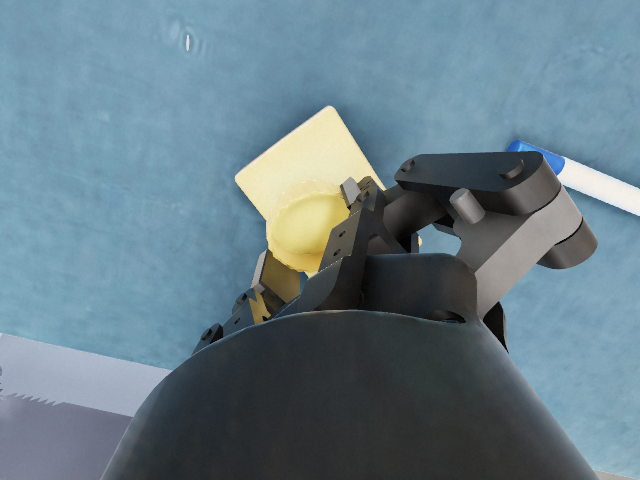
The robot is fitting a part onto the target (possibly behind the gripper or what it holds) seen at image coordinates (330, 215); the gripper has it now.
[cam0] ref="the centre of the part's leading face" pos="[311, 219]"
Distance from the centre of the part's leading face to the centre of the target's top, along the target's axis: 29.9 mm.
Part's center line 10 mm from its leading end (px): [315, 230]
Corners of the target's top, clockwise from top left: [227, 181], [331, 103], [425, 245], [329, 306]
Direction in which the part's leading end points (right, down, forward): [-0.22, -0.58, 0.79]
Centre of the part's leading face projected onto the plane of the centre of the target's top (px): [311, 203]
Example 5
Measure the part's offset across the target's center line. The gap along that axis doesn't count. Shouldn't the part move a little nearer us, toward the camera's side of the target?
No
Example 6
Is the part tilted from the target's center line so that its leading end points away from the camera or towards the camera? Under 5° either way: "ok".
Towards
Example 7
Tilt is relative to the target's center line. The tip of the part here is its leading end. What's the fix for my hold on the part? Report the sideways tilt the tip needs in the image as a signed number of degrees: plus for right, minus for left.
10°
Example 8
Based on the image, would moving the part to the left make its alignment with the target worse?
Yes
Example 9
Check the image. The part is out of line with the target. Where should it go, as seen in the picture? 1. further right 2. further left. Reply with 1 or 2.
1
